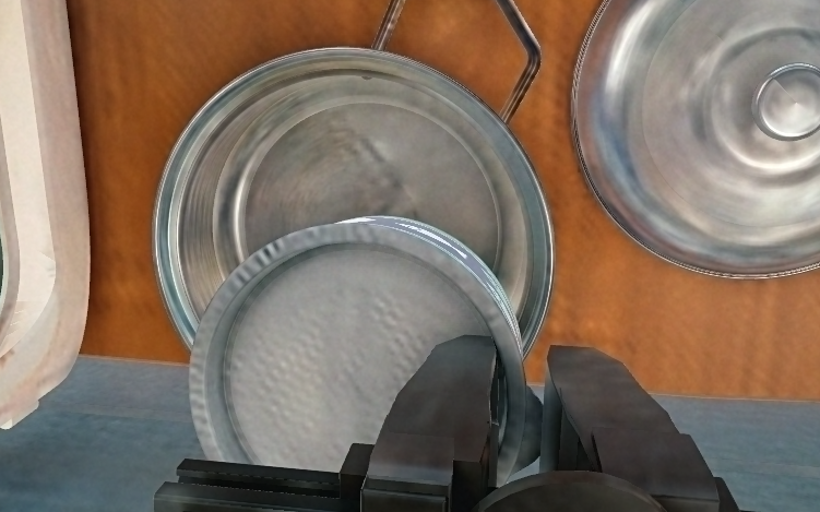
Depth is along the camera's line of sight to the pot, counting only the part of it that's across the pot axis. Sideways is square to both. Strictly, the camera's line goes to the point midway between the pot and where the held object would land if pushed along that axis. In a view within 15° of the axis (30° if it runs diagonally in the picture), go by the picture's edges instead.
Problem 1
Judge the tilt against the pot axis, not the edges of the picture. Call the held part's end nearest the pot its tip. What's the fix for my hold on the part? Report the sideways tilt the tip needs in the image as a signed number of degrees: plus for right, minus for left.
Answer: -5°
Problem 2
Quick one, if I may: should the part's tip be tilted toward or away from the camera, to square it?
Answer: Toward
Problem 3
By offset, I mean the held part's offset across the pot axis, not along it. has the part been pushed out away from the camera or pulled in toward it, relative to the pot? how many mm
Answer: pushed out away from the camera, 10 mm
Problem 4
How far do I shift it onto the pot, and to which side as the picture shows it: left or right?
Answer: 19 mm to the left
